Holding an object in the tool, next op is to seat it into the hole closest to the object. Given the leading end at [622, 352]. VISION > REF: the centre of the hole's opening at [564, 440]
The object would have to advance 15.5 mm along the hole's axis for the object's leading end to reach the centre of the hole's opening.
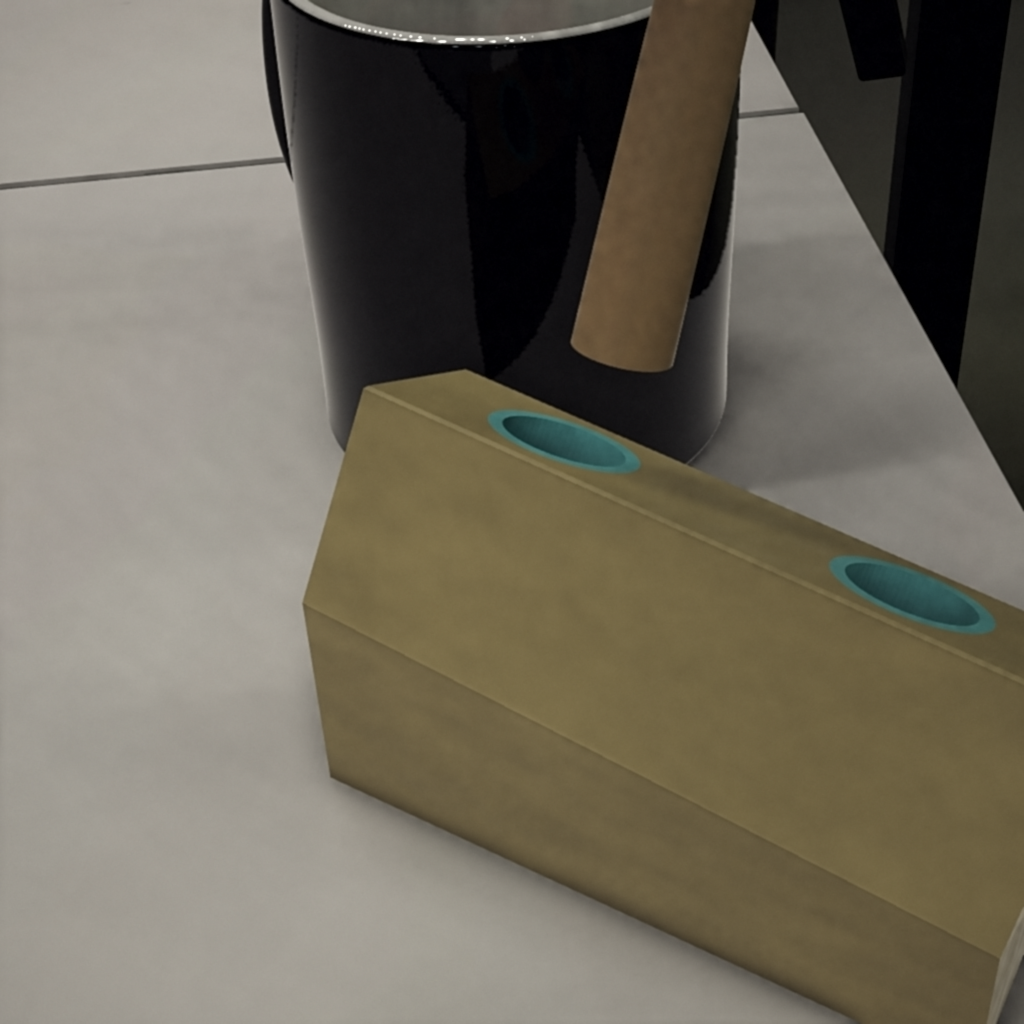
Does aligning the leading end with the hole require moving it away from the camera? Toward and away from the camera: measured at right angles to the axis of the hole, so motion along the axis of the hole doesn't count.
yes

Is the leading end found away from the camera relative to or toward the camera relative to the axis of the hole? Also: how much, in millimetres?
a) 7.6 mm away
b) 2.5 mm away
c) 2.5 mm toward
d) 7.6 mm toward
c

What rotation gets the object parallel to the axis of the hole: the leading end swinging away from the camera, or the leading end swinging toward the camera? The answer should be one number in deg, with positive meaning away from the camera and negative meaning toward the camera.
-6
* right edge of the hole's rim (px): [626, 460]
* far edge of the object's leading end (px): [625, 337]
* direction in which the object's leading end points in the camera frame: [-0.20, 0.90, 0.39]
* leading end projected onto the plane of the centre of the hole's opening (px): [588, 453]
